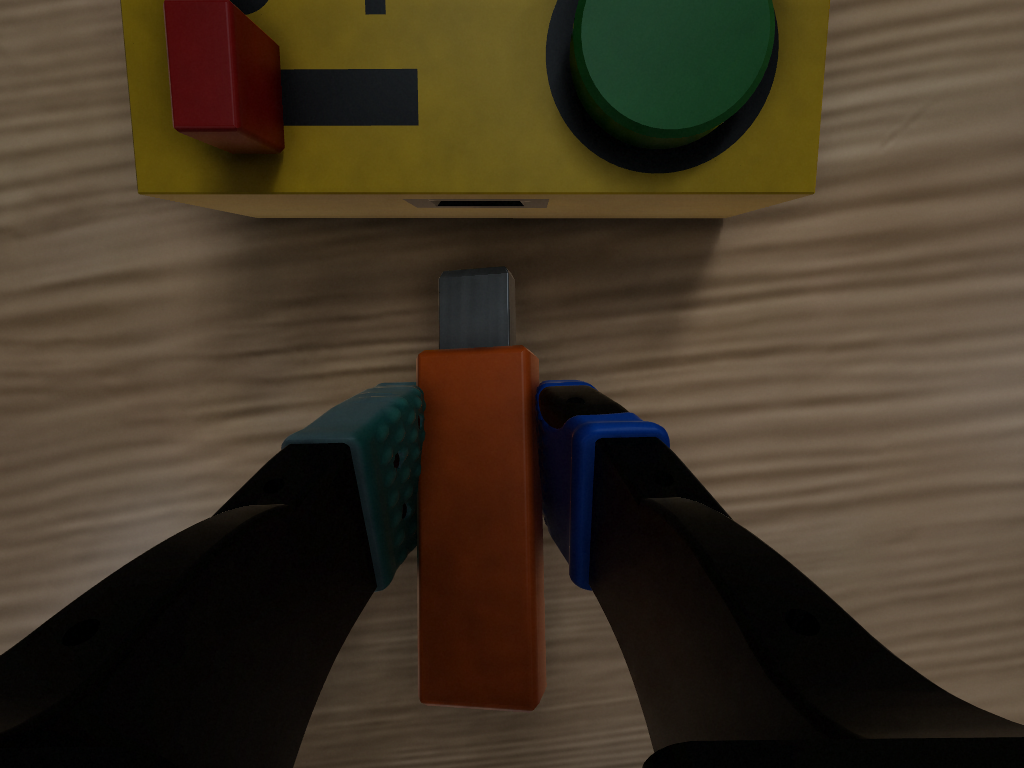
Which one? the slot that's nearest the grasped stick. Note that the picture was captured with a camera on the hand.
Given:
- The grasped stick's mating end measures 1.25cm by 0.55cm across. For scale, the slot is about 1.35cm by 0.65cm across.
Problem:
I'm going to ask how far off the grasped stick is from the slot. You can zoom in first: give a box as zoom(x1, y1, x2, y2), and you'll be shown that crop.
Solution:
zoom(270, 90, 670, 490)
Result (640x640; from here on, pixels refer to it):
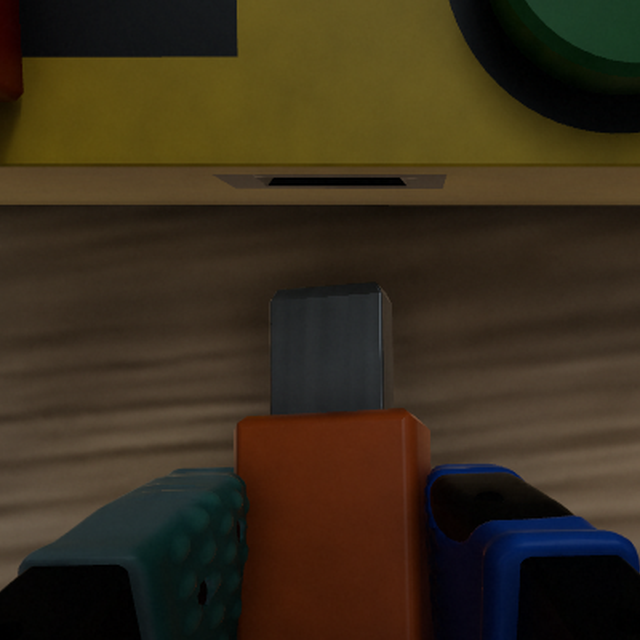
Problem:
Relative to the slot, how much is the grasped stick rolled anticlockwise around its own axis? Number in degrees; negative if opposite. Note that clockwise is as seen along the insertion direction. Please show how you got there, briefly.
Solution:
Across its leading end, its midline runs from [276, 294] to [386, 285]
Matched to the slot, that would run from [273, 291] to [388, 288]
So it's rolled about 11° anticlockwise
Answer: +11
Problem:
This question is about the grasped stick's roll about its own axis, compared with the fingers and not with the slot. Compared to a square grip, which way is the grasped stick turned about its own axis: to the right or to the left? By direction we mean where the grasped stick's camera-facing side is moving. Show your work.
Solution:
Across its leading end, its midline runs from [276, 294] to [386, 285]
Square in the fingers, that would run from [273, 291] to [388, 288]
So it's rolled about 11° to the left
Answer: left
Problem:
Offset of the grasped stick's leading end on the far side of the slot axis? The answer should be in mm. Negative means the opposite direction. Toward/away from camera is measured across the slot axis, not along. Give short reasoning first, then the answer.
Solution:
Leading end at [330, 289], slot at [334, 181]
Gap along the axis ≈ 11.6 mm
Pushed straight in, it lands at [330, 180]
Its miss has a component of 1.6 px nearer to the camera
Scale that way ≈ 0.97 px/mm
Offset = 1.6 / 0.97 = 1.6 mm
Answer: -1.6
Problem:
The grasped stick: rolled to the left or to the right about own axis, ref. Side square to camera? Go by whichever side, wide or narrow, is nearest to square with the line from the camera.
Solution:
left
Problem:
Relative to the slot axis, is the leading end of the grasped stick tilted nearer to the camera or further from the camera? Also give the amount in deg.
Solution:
15° further
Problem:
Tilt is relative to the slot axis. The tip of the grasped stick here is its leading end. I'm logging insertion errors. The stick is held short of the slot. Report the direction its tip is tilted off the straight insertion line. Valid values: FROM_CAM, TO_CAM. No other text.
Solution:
FROM_CAM
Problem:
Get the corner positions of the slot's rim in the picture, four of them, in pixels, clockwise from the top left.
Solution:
[261, 177], [401, 177], [401, 185], [271, 185]
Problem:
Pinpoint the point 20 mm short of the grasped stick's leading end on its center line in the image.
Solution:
[333, 472]
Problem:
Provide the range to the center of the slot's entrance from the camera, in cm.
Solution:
11.8 cm
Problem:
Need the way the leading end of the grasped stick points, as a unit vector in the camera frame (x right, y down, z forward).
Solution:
[-0.02, -1.00, 0.10]
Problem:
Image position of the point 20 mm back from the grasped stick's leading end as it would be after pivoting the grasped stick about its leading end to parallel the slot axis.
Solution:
[332, 470]
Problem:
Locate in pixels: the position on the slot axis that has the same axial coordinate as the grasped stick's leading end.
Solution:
[334, 289]
